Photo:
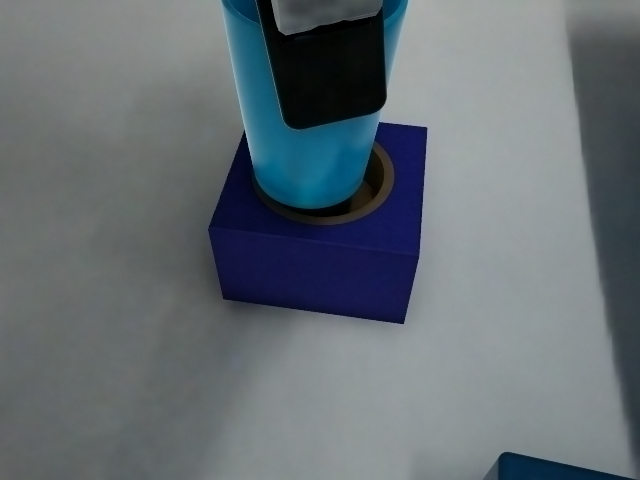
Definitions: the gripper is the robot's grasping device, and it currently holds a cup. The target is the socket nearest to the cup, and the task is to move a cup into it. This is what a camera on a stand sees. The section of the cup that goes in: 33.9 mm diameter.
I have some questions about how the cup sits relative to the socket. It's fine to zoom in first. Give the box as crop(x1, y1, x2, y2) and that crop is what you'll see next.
crop(150, 80, 410, 340)
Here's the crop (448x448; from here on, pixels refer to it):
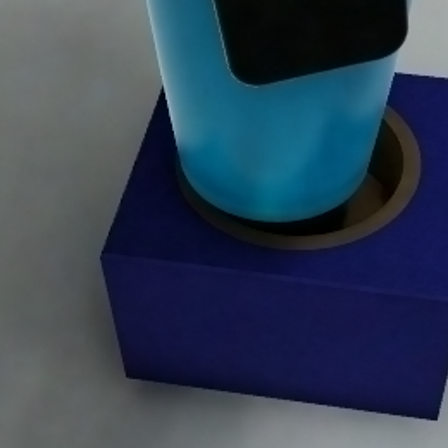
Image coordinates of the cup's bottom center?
(274, 157)
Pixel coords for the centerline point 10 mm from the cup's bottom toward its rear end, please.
(276, 110)
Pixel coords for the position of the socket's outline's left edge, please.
(192, 156)
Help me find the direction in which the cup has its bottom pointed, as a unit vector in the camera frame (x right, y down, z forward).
[-0.03, 0.65, 0.76]
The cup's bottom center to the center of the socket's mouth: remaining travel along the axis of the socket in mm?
0.8 mm
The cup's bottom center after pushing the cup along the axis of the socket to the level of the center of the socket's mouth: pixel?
(274, 160)
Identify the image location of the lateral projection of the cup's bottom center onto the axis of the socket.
(298, 153)
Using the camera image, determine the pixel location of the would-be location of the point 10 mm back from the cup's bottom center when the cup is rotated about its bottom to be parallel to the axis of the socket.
(274, 111)
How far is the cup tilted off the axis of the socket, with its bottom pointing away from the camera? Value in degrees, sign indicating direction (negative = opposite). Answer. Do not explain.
-1
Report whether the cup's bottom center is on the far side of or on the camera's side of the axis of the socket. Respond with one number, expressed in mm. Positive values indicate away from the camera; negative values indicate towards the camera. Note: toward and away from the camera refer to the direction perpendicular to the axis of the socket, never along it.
-0.9
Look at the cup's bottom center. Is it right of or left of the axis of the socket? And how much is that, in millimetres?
3.9 mm left
